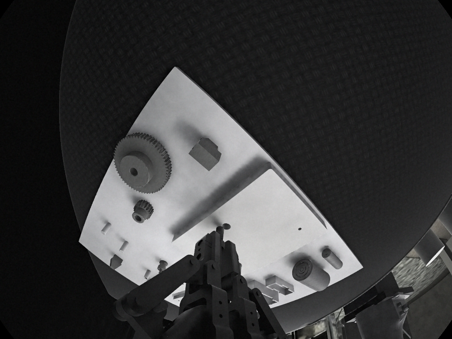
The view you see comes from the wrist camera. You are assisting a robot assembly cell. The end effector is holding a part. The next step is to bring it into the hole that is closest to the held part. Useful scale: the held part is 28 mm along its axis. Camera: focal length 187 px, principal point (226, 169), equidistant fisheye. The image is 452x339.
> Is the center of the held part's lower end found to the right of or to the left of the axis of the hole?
left
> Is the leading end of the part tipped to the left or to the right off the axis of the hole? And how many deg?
Hard to tell from this view: probably between 19° left and 15° right. A closer look or another angle would help.
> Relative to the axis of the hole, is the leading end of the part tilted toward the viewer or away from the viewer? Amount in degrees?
Unclear from this view: somewhere between 3° toward and 40° away. A closer look or another angle would help.
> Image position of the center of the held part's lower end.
(220, 228)
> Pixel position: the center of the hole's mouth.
(226, 226)
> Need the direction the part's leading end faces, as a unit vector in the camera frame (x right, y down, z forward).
[0.07, -0.41, 0.91]
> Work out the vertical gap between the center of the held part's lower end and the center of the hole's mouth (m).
0.0035
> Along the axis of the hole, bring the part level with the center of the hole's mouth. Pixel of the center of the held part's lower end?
(220, 226)
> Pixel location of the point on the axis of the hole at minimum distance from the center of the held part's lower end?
(225, 229)
